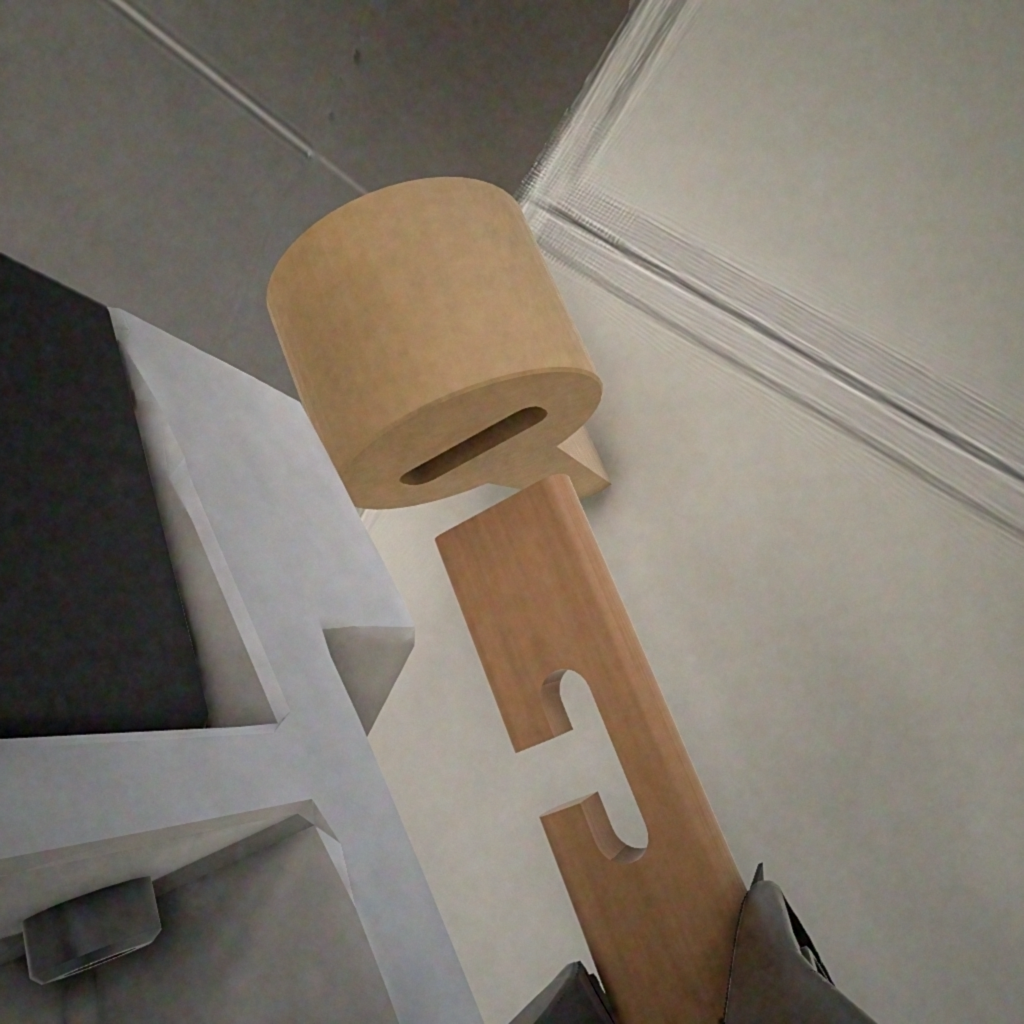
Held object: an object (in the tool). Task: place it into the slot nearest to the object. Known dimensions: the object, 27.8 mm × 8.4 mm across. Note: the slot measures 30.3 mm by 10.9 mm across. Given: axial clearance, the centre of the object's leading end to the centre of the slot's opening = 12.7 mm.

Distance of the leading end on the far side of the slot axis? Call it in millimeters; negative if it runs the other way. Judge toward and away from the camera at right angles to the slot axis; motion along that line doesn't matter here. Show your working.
Leading end at (500, 509), slot at (472, 447)
Gap along the axis ≈ 12.7 mm
Pushed straight in, it lands at (474, 447)
Its miss has a component of 0.8 px to the far side
Scale that way ≈ 1.74 px/mm
Offset = 0.8 / 1.74 = 0.5 mm
Final answer: 0.5
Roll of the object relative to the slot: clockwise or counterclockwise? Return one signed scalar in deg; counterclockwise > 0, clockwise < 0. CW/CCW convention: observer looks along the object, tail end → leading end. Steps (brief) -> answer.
Across its leading end, its midline runs from (439, 541) to (565, 474)
Matched to the slot, that would run from (437, 541) to (567, 475)
So it's rolled about 4° counterclockwise
Final answer: 4
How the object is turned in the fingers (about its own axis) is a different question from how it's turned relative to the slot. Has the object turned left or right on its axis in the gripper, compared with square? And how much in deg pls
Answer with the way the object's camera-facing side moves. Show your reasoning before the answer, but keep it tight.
Across its leading end, its midline runs from (439, 541) to (565, 474)
Square in the fingers, that would run from (436, 541) to (567, 475)
So it's rolled about 5° left
Final answer: 5 degrees left
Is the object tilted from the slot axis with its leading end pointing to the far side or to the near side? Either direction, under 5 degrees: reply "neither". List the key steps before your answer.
If it were straight, the object would be seen about 76° from end-on
It's seen about 75° from end-on
Its tail end leans 76 - 75 = 1° to the near side, so its leading end points to the far side
Final answer: neither
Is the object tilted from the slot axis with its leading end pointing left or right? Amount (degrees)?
1 degree right
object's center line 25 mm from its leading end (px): (552, 638)
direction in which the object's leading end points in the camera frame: [-0.37, -0.90, 0.25]
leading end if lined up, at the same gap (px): (498, 509)
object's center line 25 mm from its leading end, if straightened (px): (553, 638)
